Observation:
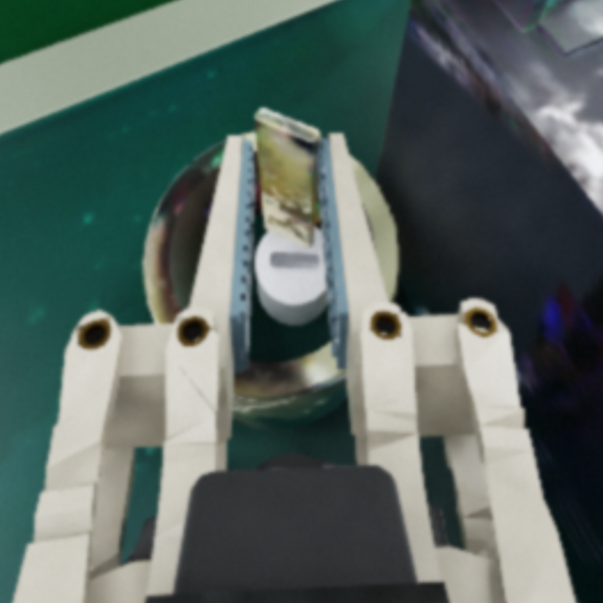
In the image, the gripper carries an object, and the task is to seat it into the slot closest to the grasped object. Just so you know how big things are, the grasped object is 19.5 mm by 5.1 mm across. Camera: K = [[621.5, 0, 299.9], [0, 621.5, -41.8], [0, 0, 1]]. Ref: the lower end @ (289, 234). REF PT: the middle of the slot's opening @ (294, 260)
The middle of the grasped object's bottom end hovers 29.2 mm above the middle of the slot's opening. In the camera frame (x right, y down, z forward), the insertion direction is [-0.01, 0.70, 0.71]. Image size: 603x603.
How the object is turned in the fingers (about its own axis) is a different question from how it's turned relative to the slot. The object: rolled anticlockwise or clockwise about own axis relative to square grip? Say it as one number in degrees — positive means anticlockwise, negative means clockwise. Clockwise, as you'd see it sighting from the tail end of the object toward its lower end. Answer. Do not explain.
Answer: -26.0
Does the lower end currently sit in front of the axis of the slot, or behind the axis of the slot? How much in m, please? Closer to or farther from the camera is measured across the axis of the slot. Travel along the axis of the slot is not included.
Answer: 0.001 m in front
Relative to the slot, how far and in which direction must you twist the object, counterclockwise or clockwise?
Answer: Twist it 21.6° counterclockwise.
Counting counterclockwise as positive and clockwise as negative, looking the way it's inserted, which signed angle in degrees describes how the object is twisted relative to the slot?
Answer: -21.6°
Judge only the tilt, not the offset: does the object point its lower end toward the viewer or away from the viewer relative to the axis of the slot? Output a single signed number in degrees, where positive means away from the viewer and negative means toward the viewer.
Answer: 0.6
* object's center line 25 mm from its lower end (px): (288, 206)
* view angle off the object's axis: 20.2°
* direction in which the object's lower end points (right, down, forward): [0.00, 0.70, 0.72]
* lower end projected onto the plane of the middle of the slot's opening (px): (289, 262)
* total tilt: 0.6°
